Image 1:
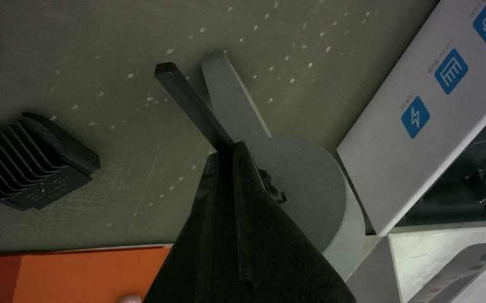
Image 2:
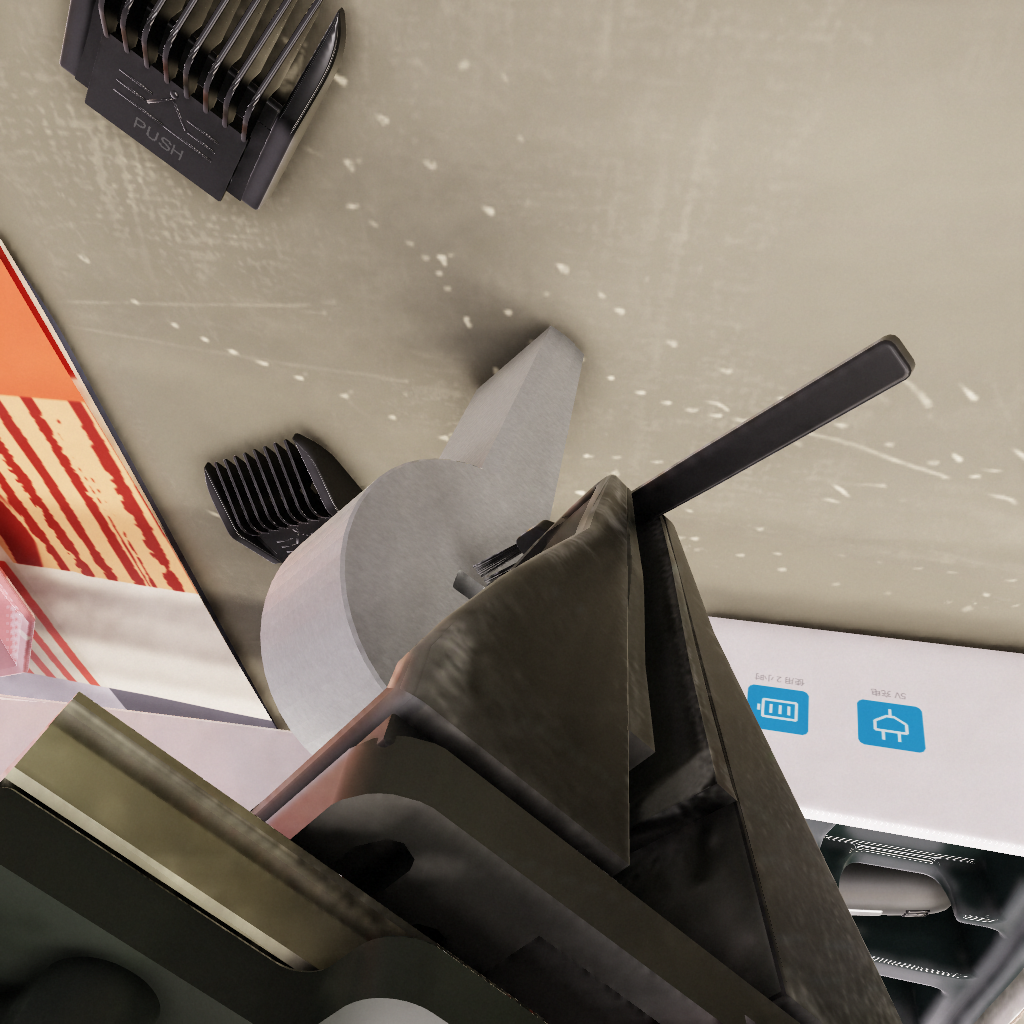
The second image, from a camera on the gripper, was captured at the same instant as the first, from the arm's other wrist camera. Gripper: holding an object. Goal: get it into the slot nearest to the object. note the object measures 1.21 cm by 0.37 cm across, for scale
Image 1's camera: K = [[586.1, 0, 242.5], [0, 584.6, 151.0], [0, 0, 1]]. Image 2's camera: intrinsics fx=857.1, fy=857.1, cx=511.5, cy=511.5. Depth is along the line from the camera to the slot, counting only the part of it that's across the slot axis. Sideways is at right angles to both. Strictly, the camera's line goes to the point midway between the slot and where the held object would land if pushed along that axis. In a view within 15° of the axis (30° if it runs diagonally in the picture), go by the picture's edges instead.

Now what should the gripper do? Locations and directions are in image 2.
Roll the object 24° counterclockwise, as seen from its tail end. Then guide it straight in.
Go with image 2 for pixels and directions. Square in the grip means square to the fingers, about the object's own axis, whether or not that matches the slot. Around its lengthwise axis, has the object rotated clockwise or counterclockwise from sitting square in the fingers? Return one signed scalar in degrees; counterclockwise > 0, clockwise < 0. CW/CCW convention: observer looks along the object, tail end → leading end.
-17
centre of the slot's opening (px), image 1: [269, 203]
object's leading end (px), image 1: [267, 199]
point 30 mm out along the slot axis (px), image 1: [239, 165]
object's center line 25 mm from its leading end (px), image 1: [242, 168]
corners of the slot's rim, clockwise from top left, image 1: [251, 206], [283, 190], [287, 200], [255, 215]
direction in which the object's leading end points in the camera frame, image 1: [0.36, 0.48, 0.80]
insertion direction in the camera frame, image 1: [0.36, 0.48, 0.80]
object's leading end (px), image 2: [493, 592]
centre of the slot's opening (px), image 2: [482, 597]
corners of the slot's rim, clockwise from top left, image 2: [458, 568], [511, 606], [506, 625], [452, 587]
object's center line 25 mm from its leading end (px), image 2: [586, 537]
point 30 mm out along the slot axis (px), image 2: [595, 531]
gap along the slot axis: 2.9 mm
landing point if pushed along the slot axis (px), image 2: [483, 597]
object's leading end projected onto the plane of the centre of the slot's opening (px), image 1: [270, 202]
